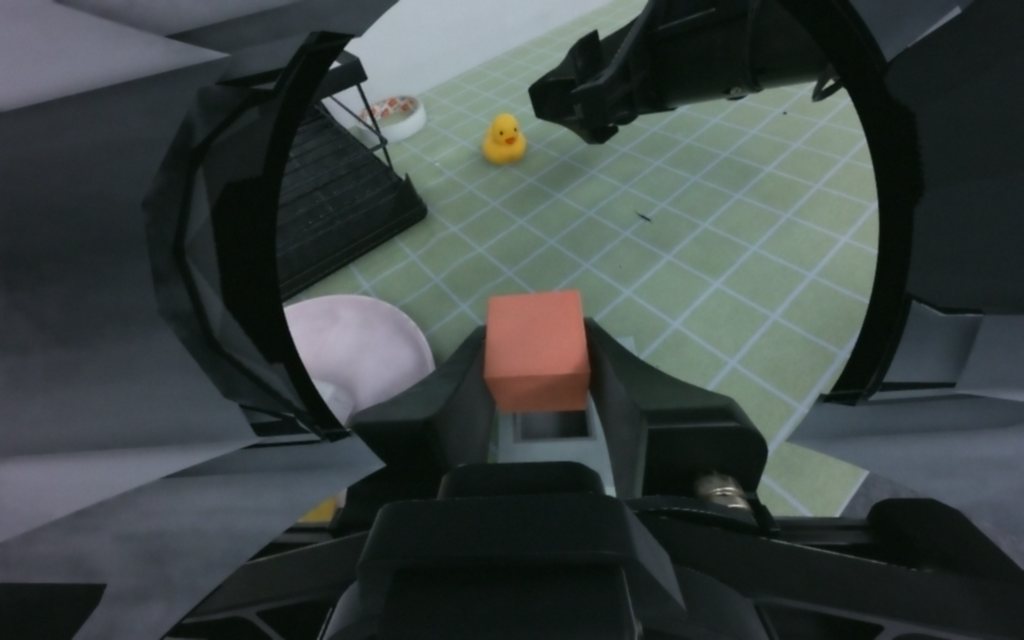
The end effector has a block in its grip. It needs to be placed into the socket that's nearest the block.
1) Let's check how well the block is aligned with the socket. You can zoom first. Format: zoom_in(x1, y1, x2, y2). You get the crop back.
zoom_in(450, 270, 620, 440)
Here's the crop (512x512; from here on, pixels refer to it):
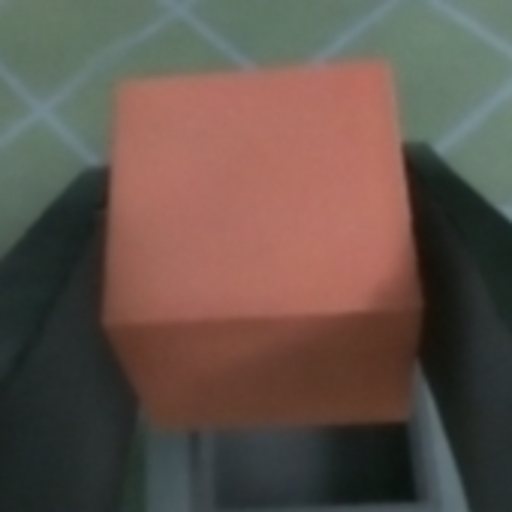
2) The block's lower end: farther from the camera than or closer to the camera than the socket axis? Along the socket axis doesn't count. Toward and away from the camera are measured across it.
farther
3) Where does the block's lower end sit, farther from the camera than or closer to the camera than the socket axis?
farther
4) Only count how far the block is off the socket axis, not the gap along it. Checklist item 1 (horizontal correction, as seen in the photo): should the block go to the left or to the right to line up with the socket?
Right
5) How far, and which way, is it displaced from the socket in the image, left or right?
3 mm left
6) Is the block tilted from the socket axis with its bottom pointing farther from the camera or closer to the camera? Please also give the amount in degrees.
closer, 2 degrees
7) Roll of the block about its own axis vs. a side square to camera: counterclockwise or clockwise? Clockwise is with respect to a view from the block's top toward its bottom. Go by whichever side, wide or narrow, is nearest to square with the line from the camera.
clockwise
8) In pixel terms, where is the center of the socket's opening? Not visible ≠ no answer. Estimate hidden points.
[305, 396]
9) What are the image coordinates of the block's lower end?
[273, 311]
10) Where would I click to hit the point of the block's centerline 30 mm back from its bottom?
[257, 203]
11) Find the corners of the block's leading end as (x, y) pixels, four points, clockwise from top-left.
[157, 217], [382, 202], [409, 423], [151, 432]
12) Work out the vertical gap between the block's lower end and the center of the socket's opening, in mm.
28 mm
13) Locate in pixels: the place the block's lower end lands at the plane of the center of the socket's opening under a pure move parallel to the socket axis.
[283, 377]
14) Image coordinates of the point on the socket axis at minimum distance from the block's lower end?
[298, 332]
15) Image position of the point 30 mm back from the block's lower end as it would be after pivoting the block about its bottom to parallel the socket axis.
[257, 210]
